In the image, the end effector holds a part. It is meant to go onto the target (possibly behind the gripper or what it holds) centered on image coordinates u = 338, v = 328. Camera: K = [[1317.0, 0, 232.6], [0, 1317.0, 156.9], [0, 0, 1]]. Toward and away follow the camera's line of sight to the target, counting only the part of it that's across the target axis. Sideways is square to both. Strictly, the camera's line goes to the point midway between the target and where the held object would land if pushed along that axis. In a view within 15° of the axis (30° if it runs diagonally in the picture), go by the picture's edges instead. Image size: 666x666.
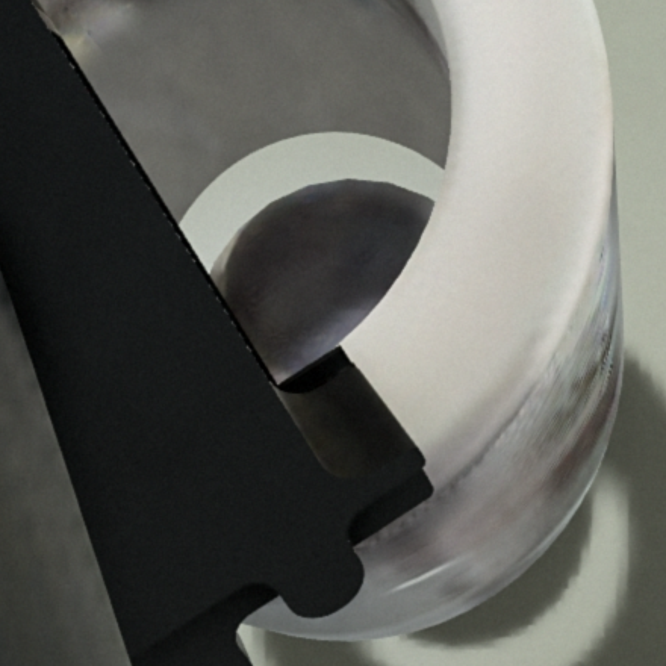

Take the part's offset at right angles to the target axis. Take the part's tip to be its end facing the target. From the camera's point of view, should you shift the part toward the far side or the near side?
The far side
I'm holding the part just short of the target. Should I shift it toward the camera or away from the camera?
I should shift it away from the camera.
